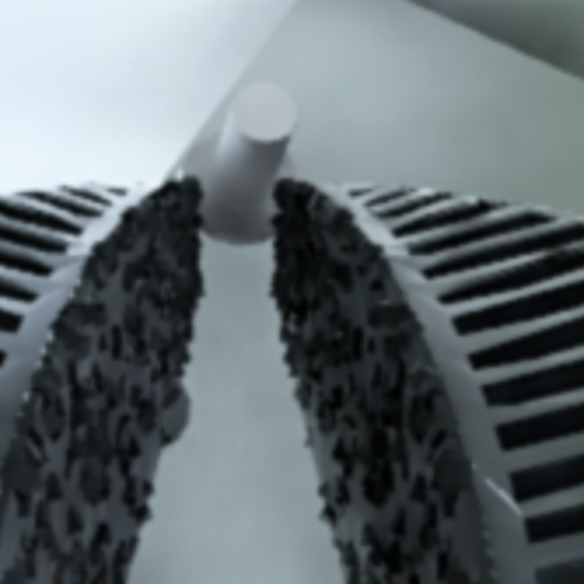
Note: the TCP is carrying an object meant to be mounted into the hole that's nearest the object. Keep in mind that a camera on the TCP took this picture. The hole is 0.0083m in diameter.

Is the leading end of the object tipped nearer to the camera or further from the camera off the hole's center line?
Further

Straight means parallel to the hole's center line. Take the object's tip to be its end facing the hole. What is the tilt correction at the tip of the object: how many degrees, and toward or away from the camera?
14° toward the camera

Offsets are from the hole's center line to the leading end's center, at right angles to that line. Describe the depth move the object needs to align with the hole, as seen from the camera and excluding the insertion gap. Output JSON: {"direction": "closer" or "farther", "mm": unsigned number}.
{"direction": "farther", "mm": 2.2}

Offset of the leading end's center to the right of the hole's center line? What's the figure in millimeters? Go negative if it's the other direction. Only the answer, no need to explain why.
+3.8

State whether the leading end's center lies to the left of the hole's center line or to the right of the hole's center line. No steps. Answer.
Right

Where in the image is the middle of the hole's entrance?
[132, 404]

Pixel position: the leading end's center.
[235, 198]

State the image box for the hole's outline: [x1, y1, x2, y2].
[73, 357, 190, 454]

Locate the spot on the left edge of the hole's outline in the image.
[73, 392]

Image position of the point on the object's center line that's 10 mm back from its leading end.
[261, 120]

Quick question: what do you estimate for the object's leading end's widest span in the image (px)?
121

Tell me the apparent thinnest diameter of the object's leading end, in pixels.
105

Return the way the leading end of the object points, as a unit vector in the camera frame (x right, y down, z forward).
[-0.17, 0.51, 0.85]

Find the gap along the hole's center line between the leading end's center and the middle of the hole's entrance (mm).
25.6

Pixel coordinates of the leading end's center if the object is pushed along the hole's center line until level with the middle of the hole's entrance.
[181, 441]

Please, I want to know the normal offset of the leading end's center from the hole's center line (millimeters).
4.4
